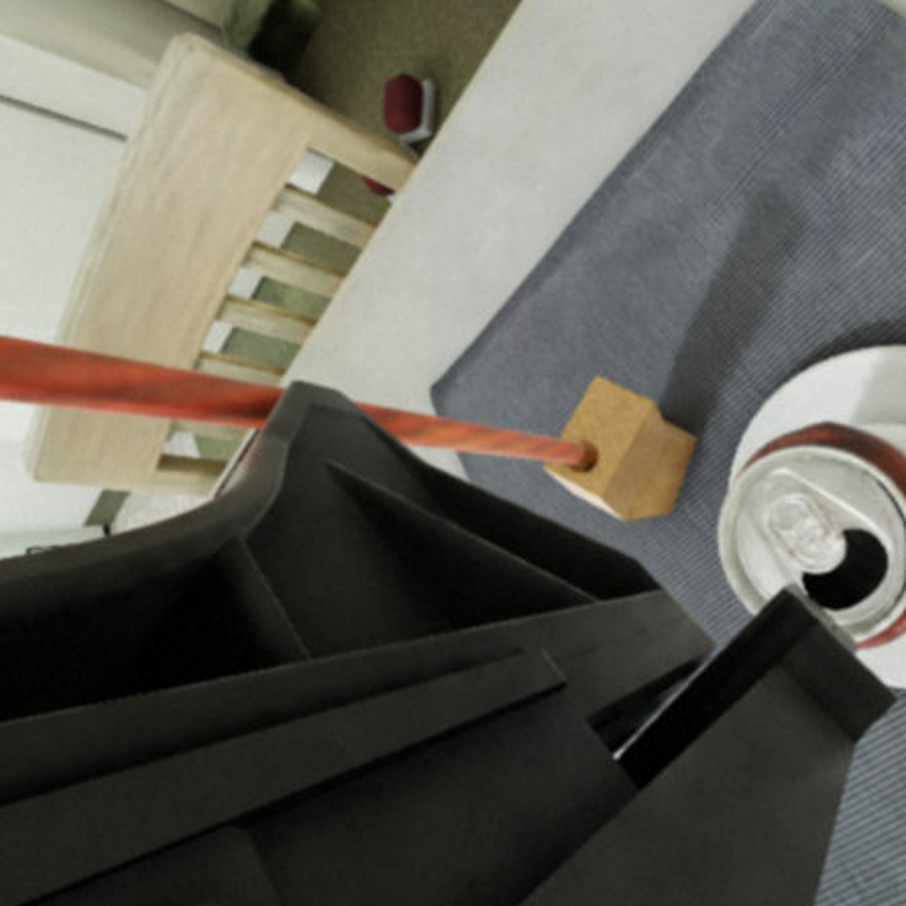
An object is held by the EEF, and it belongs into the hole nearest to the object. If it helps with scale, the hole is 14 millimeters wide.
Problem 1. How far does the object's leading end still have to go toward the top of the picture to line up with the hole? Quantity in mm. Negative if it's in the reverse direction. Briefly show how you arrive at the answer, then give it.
Leading end at (574, 452), hole at (581, 456)
Gap along the axis ≈ 15.8 mm
Pushed straight in, it lands at (584, 463)
Its miss has a component of 6.9 px toward the bottom of the picture
Scale that way ≈ 2.38 px/mm
Offset = 6.9 / 2.38 = 2.9 mm
So: 2.9

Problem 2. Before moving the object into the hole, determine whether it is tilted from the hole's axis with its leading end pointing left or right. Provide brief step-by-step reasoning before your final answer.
Leading end at (574, 452)
50 mm back along its center line: (515, 444)
If it were straight, that would be at (535, 411)
The difference has a component of 21.4 px left
At about 3.0 px/mm, that's 21.4 / 3.0 = 7.1 mm
Its tail end leans asin(7.1 / 50) = 8° that way, so its leading end points right
So: right

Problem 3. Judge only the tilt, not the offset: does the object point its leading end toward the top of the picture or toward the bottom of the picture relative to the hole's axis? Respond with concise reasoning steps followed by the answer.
Leading end at (574, 452)
50 mm back along its center line: (515, 444)
If it were straight, that would be at (535, 411)
The difference has a component of 29.4 px toward the bottom of the picture
At about 2.99 px/mm, that's 29.4 / 2.99 = 9.8 mm
Its tail end leans asin(9.8 / 50) = 11° that way, so its leading end points toward the top of the picture
So: up
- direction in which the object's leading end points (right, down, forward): [0.40, 0.12, 0.91]
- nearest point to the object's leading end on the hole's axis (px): (571, 445)
